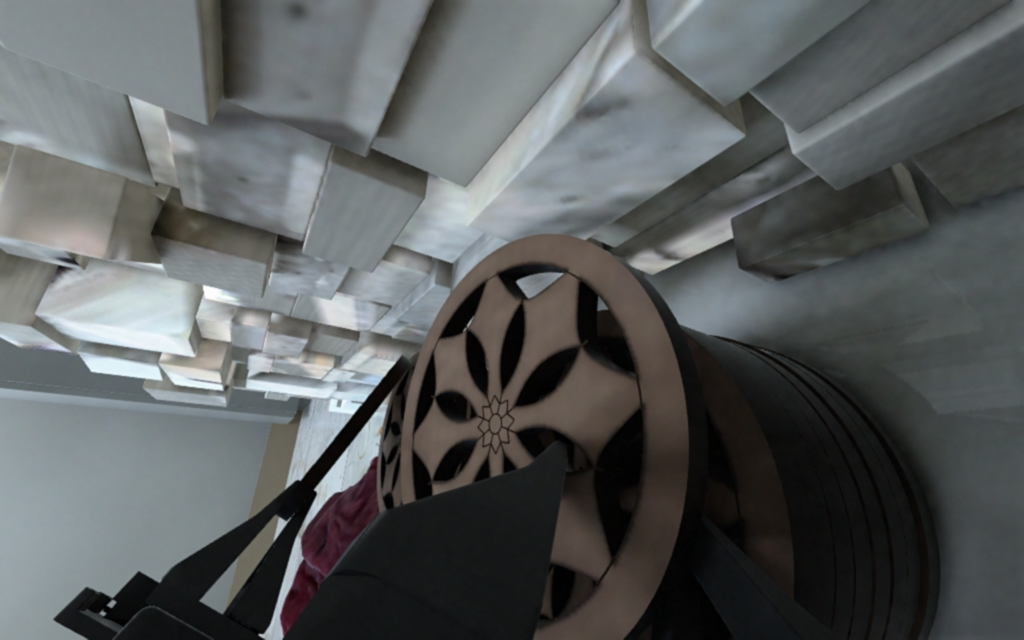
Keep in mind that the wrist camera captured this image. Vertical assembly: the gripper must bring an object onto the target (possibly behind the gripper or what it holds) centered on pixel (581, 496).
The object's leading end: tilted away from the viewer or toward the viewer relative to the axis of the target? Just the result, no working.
away
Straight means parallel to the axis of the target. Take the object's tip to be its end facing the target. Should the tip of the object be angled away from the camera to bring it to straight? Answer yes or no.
no
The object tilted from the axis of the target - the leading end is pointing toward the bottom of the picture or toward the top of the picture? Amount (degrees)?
up, 2°
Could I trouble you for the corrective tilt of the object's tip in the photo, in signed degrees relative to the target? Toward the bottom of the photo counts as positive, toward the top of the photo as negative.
+2°
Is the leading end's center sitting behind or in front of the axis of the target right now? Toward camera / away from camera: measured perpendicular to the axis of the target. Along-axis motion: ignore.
behind
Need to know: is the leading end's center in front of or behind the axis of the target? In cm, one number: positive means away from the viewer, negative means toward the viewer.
0.82
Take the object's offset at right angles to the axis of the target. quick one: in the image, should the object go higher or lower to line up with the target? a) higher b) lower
b
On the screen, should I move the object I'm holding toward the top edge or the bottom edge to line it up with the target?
bottom
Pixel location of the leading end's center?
(516,425)
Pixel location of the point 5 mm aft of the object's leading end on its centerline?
(505,424)
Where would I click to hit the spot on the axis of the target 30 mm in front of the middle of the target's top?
(509,494)
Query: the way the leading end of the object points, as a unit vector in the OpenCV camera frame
[0.75, 0.23, 0.62]
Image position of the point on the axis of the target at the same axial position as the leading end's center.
(525,495)
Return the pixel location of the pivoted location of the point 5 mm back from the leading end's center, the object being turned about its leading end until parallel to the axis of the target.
(504,424)
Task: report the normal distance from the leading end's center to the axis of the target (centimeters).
2.35 cm
